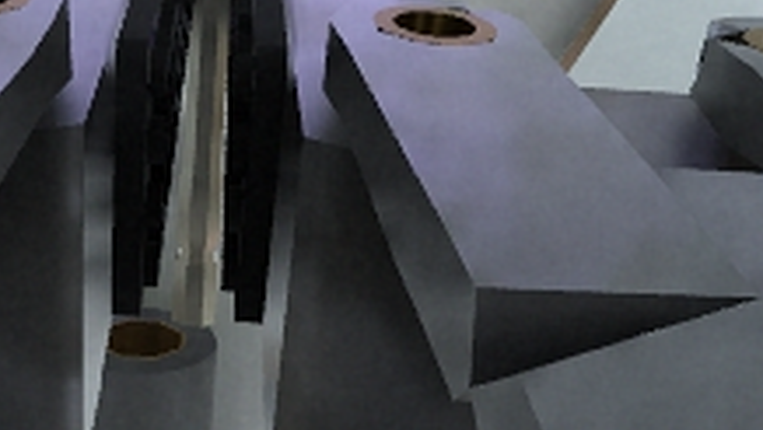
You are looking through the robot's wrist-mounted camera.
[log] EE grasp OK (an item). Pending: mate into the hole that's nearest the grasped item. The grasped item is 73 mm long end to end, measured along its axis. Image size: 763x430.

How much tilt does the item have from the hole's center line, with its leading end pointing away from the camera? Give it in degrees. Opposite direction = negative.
-4
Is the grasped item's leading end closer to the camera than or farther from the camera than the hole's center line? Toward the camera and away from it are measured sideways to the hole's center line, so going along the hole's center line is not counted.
Closer
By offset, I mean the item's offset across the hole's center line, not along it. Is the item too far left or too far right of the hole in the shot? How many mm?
Right, 7.2 mm
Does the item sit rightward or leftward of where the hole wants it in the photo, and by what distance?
Rightward, 7.2 mm
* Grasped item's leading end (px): (193, 319)
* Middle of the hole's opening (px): (140, 338)
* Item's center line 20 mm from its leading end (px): (201, 177)
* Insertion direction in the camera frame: [-0.05, 0.97, 0.26]
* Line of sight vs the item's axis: 70°
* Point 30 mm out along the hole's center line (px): (149, 133)
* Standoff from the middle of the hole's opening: 4.5 mm
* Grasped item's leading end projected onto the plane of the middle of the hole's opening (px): (191, 349)
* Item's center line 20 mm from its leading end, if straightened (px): (200, 180)
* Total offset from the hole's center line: 7.7 mm
